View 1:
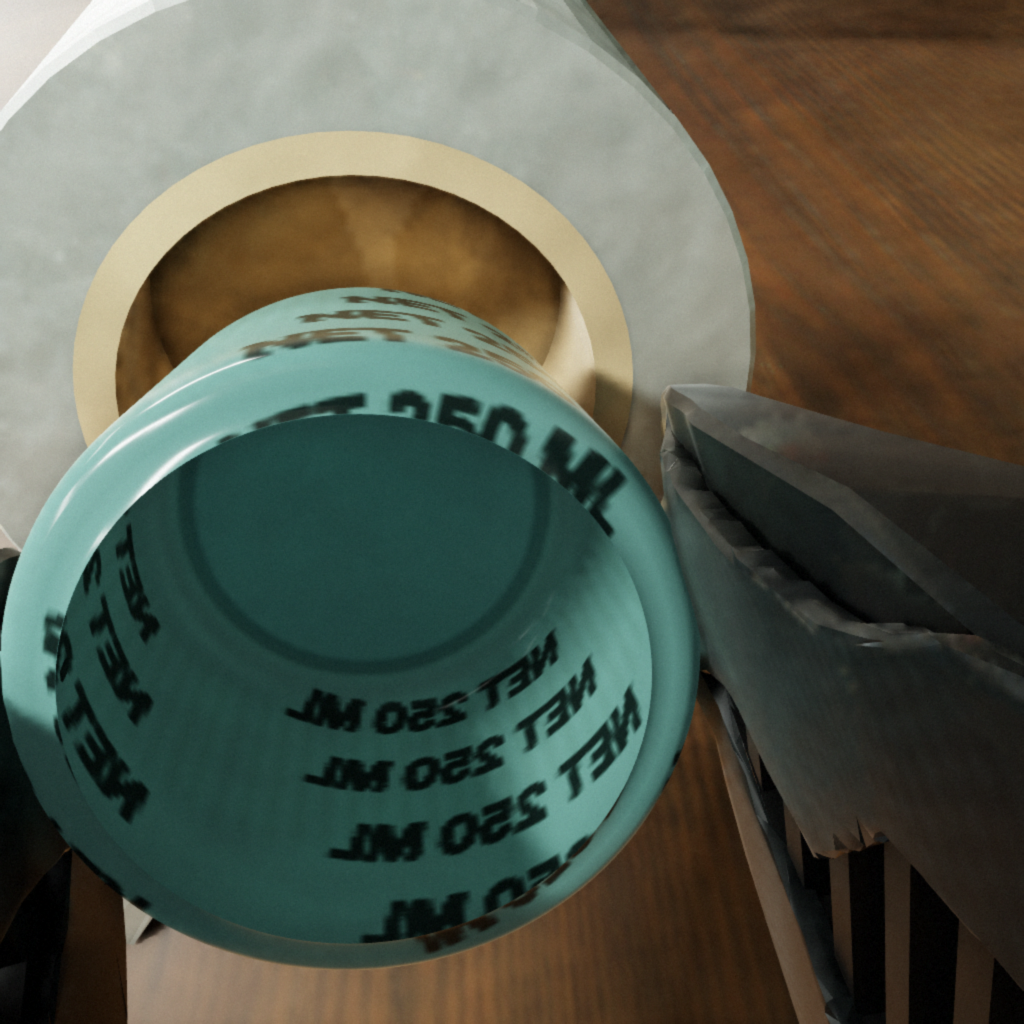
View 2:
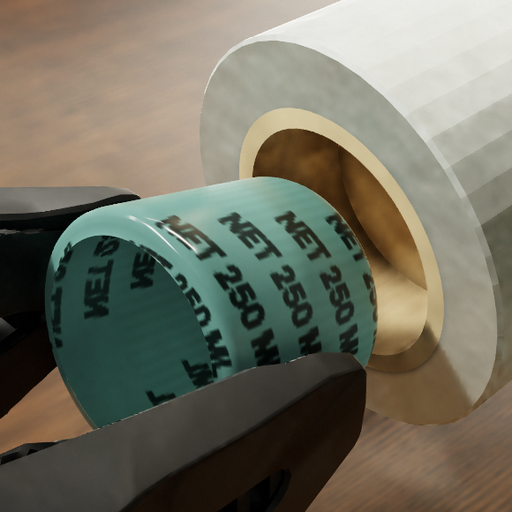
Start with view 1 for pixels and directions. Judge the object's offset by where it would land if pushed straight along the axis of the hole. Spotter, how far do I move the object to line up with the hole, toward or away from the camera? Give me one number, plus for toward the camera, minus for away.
+4.4 mm
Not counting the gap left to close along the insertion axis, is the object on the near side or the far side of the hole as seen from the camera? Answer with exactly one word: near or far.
far
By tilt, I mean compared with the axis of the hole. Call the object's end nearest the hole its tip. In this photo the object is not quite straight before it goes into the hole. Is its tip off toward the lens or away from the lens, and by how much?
Away from the lens, 17°
